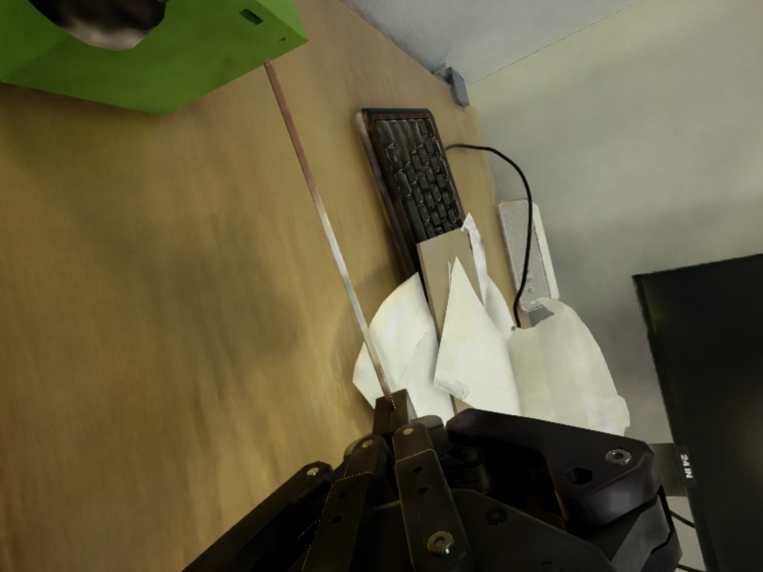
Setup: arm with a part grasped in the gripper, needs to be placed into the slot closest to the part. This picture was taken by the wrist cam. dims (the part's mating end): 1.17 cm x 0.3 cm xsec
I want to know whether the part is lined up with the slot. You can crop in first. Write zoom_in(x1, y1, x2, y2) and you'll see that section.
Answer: zoom_in(130, 0, 360, 230)
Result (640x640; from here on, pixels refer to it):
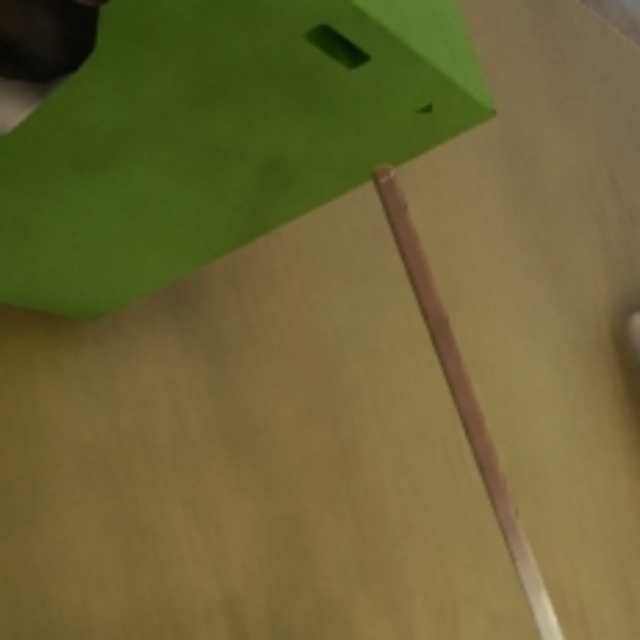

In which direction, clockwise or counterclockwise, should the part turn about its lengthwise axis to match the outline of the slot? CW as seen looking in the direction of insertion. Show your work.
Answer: Across its leading end, its midline runs from (372, 179) to (394, 173)
Matched to the slot, that would run from (374, 181) to (393, 171)
So it's rolled about 22° clockwise
Final answer: Counterclockwise

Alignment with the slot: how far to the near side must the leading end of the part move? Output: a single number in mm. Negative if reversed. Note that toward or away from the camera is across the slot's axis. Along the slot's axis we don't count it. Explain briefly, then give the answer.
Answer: Leading end at (383, 176), slot at (338, 47)
Gap along the axis ≈ 14.9 mm
Pushed straight in, it lands at (341, 60)
Its miss has a component of 13.9 px to the far side
Scale that way ≈ 4.2 px/mm
Offset = 13.9 / 4.2 = 3.3 mm
Final answer: 3.3

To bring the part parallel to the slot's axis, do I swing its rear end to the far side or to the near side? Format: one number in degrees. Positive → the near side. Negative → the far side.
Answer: 1
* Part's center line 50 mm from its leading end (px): (516, 542)
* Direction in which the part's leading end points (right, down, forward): [-0.33, -0.93, -0.15]
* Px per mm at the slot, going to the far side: 4.3
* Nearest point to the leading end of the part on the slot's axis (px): (381, 165)
